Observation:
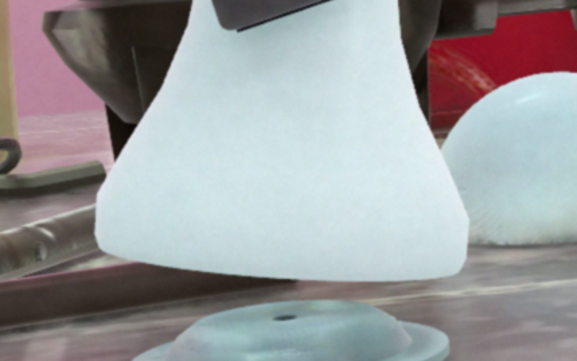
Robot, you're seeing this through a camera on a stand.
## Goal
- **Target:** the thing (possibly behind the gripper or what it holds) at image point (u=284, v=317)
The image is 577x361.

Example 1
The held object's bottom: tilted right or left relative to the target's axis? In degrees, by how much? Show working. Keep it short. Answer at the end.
Bottom at (279, 256)
30 mm back along its center line: (292, 63)
If it were straight, that would be at (262, 64)
The difference has a component of 29.9 px right
At about 6.47 px/mm, that's 29.9 / 6.47 = 4.6 mm
Its tail end leans asin(4.6 / 30) = 9° that way, so its bottom points left
=> Left, 9°
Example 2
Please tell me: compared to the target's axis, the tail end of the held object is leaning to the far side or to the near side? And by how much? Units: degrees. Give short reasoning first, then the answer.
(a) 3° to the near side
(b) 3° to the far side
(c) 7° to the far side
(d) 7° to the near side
If it were straight, the held object would be seen about 81° from end-on
It's seen about 84° from end-on
Its tail end leans 84 - 81 = 3° to the far side, so its bottom points to the near side
=> b
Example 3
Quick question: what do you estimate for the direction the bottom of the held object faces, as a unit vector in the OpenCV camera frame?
[-0.06, 0.99, 0.09]
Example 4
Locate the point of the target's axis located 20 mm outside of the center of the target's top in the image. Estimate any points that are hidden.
(273, 191)
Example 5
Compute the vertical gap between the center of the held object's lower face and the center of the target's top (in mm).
9.9 mm
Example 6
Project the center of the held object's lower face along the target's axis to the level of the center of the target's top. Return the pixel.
(285, 317)
